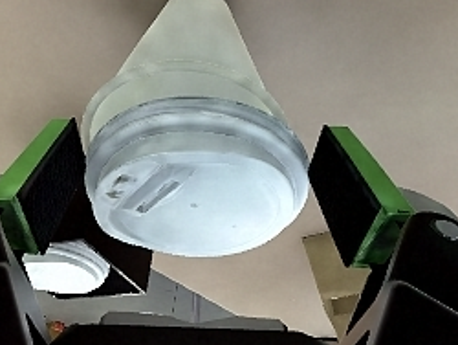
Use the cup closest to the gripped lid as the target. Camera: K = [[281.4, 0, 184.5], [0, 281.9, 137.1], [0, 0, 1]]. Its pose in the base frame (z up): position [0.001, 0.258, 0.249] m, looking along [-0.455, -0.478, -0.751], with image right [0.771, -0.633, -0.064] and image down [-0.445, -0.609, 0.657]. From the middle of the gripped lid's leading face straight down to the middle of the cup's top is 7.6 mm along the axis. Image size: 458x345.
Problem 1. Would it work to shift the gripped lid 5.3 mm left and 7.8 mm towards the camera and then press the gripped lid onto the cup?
Yes. It's already straight, so go ahead.
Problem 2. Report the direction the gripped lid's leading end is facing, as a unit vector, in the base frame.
[0.01, 0.03, -1.00]
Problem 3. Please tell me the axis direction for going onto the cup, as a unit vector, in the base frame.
[0.00, 0.00, -1.00]
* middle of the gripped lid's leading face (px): (195, 185)
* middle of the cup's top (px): (184, 159)
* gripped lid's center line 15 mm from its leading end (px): (193, 216)
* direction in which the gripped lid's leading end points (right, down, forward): [0.05, -0.68, 0.73]
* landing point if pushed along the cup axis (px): (195, 172)
